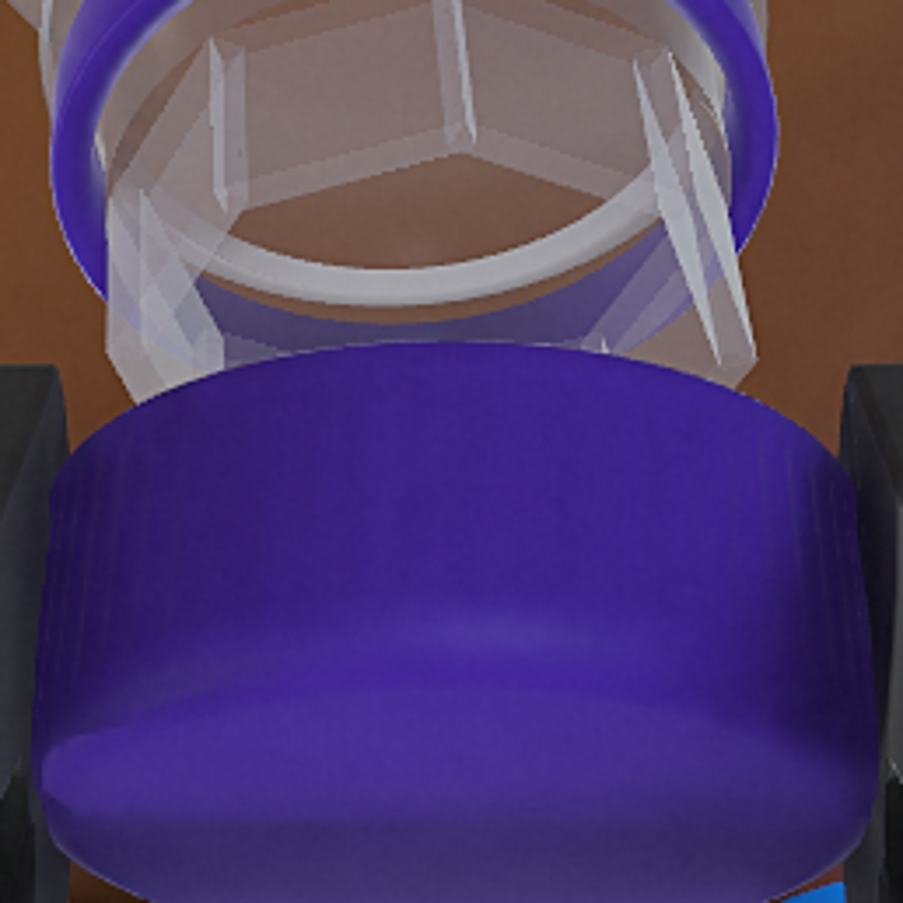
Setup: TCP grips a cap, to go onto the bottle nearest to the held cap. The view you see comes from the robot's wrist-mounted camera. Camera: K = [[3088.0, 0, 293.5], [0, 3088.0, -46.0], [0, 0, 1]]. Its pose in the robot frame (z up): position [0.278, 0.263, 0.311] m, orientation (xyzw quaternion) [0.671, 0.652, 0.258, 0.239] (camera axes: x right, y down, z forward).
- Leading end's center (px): (449, 526)
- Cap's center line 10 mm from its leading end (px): (452, 793)
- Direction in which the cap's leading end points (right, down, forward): [0.02, -0.82, 0.57]
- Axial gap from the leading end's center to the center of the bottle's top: 6.3 mm
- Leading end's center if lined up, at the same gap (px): (446, 491)
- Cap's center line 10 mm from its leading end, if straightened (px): (471, 760)
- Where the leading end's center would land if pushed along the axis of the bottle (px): (437, 395)
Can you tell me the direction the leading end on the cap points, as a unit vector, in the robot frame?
[-0.24, 0.06, -0.97]
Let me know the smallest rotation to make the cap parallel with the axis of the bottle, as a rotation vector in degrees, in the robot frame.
[-3, -14, 0]
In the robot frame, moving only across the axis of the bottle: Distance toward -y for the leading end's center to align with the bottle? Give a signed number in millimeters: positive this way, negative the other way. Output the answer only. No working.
0.2
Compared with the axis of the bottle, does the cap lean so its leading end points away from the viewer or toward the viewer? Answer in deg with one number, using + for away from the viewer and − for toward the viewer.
-13
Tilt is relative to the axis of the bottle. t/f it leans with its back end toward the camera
false
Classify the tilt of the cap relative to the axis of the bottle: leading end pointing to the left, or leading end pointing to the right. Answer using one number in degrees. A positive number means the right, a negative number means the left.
4
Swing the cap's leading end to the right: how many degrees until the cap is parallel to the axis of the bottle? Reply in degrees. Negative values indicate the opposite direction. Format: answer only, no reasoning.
-4
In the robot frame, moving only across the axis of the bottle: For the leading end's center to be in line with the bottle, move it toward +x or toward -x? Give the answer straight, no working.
-x
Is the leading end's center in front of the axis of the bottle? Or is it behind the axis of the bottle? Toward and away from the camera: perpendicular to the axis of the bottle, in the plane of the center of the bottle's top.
Behind
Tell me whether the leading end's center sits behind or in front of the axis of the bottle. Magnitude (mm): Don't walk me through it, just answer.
Behind, 2.0 mm
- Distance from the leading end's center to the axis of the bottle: 2.0 mm
